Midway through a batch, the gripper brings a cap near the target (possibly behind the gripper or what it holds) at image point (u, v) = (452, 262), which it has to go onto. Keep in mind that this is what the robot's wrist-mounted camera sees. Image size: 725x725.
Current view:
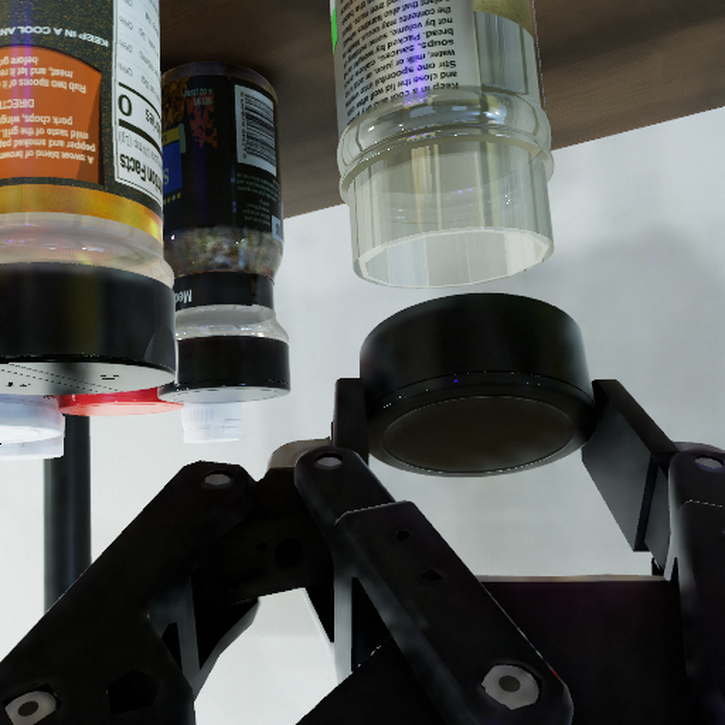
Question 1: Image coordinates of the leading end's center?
(469, 355)
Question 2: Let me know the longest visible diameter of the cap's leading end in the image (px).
225 px
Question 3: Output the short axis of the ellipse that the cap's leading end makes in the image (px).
111 px
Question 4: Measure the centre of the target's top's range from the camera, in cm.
18.5 cm
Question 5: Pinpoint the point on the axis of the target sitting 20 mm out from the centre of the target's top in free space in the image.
(458, 339)
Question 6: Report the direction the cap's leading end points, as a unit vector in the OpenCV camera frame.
[0.00, -0.87, 0.49]
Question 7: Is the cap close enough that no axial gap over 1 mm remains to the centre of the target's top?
No
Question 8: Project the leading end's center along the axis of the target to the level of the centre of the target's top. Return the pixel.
(460, 259)
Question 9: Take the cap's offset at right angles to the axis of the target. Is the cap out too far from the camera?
No
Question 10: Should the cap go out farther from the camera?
Yes
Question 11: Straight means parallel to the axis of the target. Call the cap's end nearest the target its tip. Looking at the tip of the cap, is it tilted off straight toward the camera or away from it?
Away
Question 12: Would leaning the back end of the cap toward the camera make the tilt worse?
Yes
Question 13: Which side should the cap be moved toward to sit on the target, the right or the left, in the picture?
left
